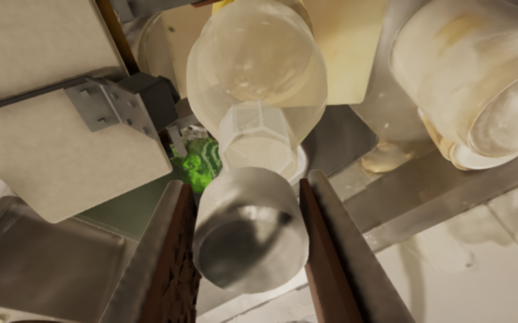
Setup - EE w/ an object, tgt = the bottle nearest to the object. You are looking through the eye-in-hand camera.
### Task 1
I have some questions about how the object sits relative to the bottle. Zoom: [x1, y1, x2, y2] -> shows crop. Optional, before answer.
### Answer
[100, 43, 380, 323]
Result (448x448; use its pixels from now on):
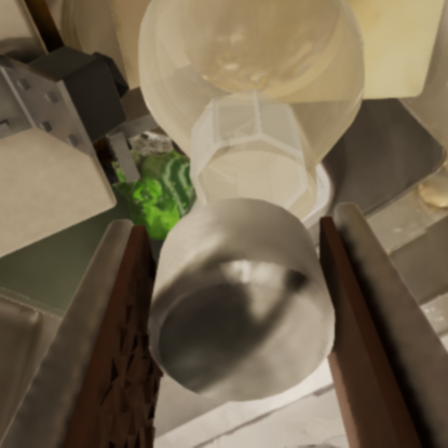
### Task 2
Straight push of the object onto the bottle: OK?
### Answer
Not yet. Tilt the object's back end 14 deg away from the camera, pivoting on its leading end. Shift the object 3.3 mm right and 7.5 mm toward the camera. Then guide it straight on.
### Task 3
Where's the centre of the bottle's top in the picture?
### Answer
[250, 182]
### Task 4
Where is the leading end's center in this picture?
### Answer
[238, 265]
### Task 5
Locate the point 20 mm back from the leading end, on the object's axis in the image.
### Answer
[243, 346]
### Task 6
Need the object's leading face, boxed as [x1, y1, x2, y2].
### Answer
[159, 197, 316, 322]
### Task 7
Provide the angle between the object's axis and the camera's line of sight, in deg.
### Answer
38 deg
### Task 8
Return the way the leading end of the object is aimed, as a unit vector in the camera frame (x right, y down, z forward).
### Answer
[-0.07, -0.48, 0.87]
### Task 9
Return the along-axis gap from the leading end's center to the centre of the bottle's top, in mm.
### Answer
15.2 mm
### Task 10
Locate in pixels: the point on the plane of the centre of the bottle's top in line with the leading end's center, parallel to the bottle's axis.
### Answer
[235, 209]
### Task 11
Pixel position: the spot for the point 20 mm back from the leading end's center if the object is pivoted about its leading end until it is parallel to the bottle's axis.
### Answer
[244, 365]
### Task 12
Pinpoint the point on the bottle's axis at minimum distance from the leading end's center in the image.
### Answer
[255, 238]
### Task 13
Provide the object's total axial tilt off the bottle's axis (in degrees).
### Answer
14 deg
